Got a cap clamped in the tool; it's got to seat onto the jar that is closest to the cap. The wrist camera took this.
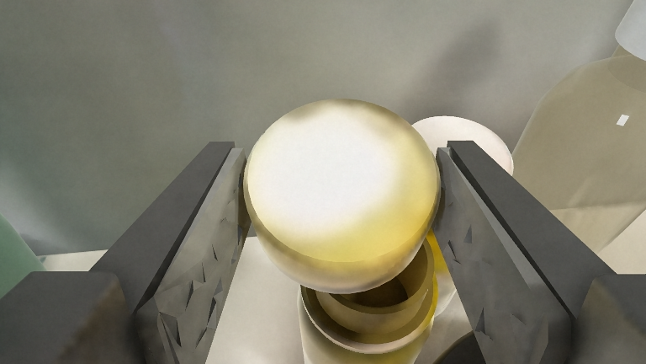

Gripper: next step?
Tilt the cap's upper end 12 degrees away from the camera, pivoting on its leading end. Move the cap 7.7 mm right. Then push it straight on.
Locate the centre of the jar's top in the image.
(373, 255)
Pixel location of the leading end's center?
(339, 209)
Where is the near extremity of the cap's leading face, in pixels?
(327, 294)
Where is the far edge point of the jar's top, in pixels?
(376, 207)
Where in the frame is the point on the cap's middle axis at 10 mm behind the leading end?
(341, 184)
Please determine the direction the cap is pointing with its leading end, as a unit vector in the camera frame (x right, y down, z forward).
[0.02, 0.49, 0.87]
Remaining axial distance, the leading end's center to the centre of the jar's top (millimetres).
15.3 mm
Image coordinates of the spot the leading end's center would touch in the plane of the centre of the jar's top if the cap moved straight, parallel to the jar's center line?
(337, 252)
